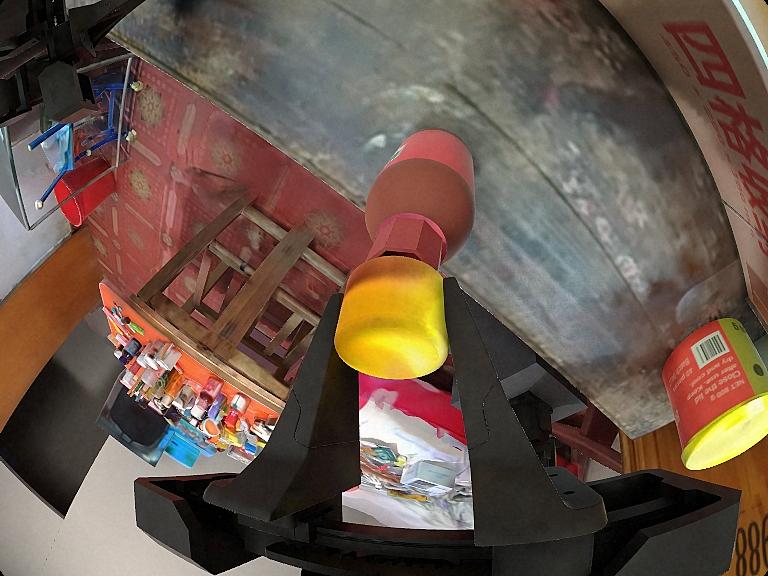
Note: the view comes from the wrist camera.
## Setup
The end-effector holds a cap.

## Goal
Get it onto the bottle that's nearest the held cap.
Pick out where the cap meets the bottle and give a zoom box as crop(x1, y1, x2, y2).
crop(320, 180, 550, 410)
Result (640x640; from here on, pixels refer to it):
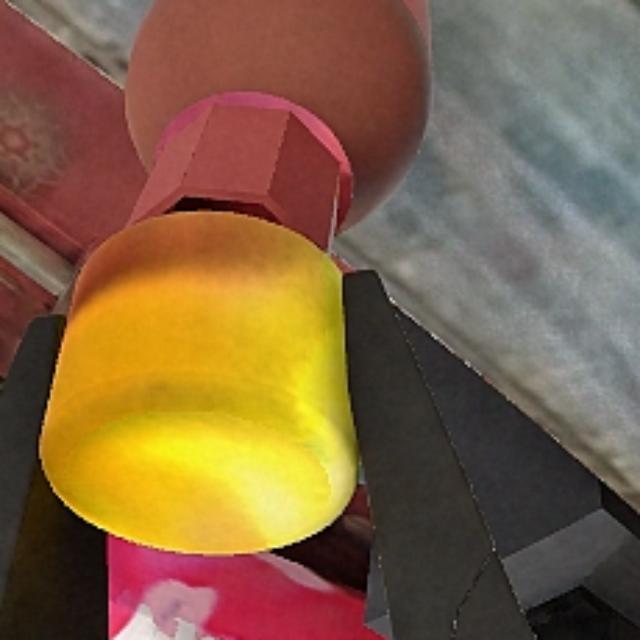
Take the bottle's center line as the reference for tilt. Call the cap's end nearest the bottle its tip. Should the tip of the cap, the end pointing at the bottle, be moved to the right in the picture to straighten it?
Yes
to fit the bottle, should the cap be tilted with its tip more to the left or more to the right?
right
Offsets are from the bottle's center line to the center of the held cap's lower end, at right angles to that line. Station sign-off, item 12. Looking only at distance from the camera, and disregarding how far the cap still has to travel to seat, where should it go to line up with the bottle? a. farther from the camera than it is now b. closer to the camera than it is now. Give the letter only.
a
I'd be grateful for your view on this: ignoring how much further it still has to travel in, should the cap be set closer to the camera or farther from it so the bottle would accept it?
farther
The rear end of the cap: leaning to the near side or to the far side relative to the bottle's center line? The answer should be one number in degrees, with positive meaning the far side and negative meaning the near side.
+6
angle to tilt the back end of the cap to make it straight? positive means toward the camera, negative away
+6°
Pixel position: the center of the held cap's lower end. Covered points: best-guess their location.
(214, 304)
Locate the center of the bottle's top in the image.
(223, 275)
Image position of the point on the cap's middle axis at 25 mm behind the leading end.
(197, 477)
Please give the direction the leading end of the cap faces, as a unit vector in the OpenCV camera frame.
[0.10, -0.73, 0.68]
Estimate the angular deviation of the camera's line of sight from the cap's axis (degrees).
47°
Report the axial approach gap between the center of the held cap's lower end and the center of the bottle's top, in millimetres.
9.0 mm
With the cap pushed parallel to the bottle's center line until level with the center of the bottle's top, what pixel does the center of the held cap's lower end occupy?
(227, 261)
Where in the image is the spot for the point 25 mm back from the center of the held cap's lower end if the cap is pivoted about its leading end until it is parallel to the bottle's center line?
(168, 455)
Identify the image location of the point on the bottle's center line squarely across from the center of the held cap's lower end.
(210, 319)
